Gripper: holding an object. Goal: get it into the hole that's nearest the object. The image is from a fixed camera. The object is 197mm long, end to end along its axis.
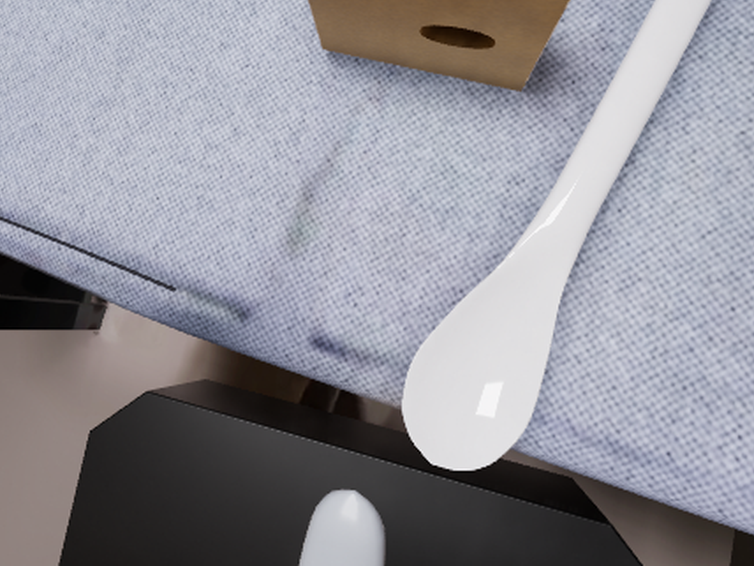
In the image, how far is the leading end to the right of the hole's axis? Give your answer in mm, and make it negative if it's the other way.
4.7
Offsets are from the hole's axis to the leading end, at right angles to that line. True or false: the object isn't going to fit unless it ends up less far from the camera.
False
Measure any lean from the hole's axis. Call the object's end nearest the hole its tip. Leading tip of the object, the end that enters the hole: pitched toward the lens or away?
Toward the lens
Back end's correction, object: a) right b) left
b
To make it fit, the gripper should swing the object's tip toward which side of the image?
Right
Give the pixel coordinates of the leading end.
[354, 491]
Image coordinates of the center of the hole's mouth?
[456, 37]
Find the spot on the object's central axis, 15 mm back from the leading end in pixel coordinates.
[343, 554]
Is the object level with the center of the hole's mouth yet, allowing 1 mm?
No
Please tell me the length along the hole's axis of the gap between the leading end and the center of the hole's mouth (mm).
100.1 mm
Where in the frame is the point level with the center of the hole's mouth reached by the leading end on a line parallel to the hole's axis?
[478, 38]
